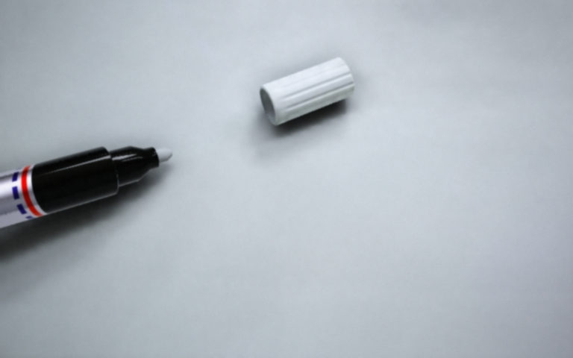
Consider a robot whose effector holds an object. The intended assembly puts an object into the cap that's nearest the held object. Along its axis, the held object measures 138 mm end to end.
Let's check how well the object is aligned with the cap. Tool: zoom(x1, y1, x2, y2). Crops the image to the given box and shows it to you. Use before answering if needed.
zoom(80, 0, 370, 290)
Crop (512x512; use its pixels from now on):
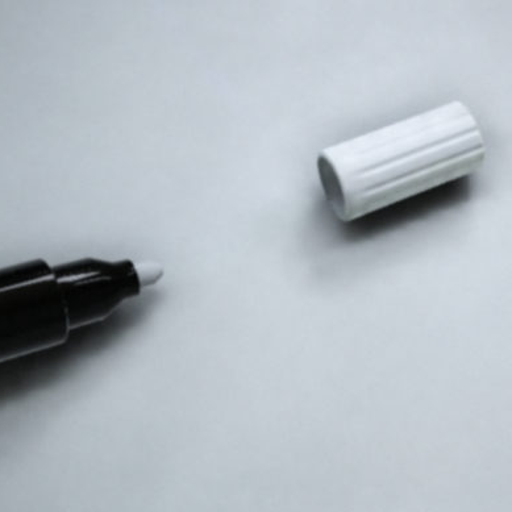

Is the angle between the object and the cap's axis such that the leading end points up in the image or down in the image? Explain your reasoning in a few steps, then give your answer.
Leading end at [163, 268]
20 mm back along its center line: [57, 298]
If it were straight, that would be at [56, 309]
The difference has a component of 10.0 px up in the image
At about 5.83 px/mm, that's 10.0 / 5.83 = 1.7 mm
Its back end leans asin(1.7 / 20) = 5° that way, so its leading end points down in the image
=> Down

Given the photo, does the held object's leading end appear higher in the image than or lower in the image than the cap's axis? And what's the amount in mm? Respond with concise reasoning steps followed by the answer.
Leading end at [163, 268], cap at [332, 186]
Gap along the axis ≈ 33.6 mm
Pushed straight in, it lands at [336, 202]
Its miss has a component of 16.3 px down in the image
Scale that way ≈ 5.61 px/mm
Offset = 16.3 / 5.61 = 2.9 mm
=> Lower, 2.9 mm

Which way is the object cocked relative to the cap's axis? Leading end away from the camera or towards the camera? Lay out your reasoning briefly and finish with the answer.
If it were straight, the object would be seen about 80° from end-on
It's seen about 70° from end-on
Its back end leans 80 - 70 = 10° towards the camera, so its leading end points away from the camera
=> Away

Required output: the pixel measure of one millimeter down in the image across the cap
5.6

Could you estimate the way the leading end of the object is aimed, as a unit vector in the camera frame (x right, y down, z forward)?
[0.87, -0.27, 0.41]
